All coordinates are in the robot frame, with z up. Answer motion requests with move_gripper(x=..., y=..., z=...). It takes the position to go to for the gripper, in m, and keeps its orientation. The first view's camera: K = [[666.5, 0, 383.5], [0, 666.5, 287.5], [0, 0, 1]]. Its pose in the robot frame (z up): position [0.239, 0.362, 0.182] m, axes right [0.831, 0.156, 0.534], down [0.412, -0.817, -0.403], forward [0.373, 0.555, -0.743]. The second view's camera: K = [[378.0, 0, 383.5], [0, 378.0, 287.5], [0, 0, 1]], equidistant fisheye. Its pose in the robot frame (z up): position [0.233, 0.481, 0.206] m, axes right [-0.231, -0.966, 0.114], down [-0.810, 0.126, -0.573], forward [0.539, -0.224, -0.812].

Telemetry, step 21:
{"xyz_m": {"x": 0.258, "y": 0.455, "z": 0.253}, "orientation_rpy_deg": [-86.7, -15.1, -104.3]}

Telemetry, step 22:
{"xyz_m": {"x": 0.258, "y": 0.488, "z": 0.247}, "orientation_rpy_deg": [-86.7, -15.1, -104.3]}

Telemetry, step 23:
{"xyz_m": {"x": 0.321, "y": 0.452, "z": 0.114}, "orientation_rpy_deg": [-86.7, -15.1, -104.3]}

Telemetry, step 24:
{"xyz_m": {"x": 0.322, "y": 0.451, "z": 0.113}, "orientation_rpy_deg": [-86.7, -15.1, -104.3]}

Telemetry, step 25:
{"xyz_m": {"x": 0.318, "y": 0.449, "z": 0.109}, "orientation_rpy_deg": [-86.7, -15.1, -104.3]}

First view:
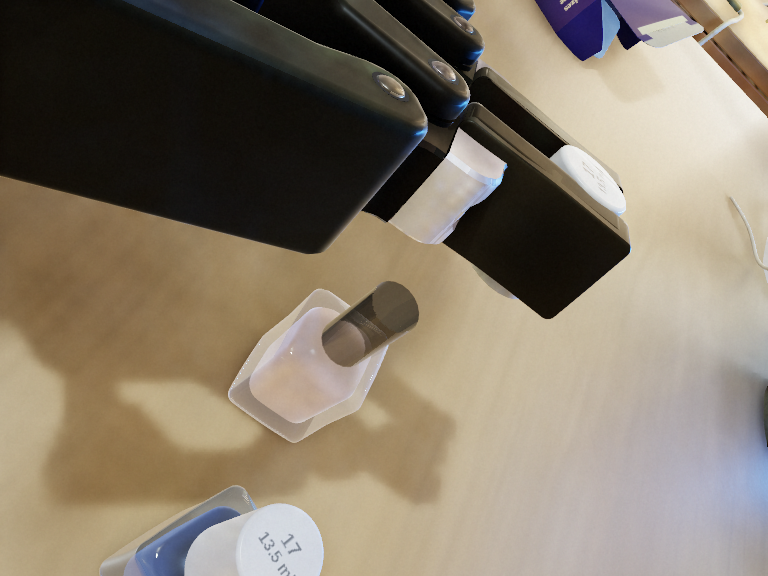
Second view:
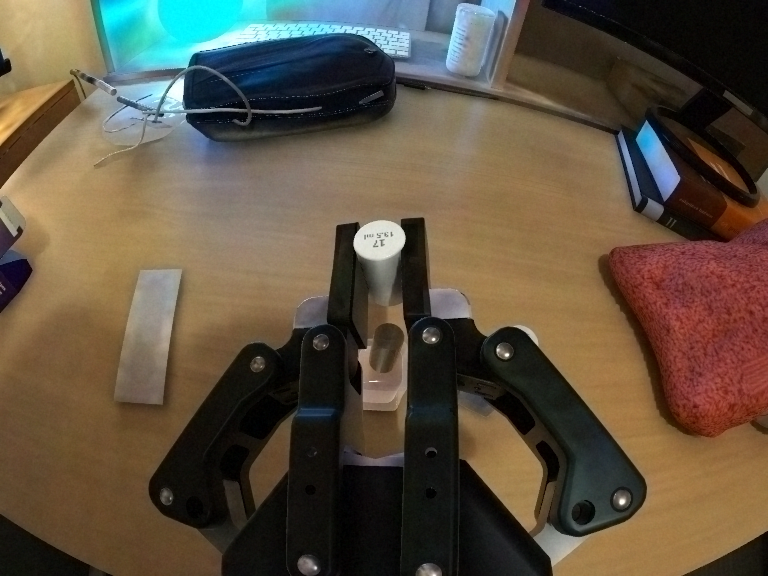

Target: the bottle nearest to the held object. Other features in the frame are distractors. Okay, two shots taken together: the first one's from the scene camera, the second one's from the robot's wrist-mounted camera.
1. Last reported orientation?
[-86.7, -15.1, -104.3]

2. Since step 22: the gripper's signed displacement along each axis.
{"x": 0.060, "y": -0.039, "z": -0.138}

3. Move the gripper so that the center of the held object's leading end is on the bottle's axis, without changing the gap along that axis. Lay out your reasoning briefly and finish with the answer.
Now at {"x": 0.318, "y": 0.449, "z": 0.109}
Move by {"x": -0.007, "y": -0.001, "z": 0.000}
x: 0.318 - 0.007 = 0.311
y: 0.449 - 0.001 = 0.448
z: 0.109 + 0.000 = 0.109
Answer: move_gripper(x=0.311, y=0.448, z=0.109)
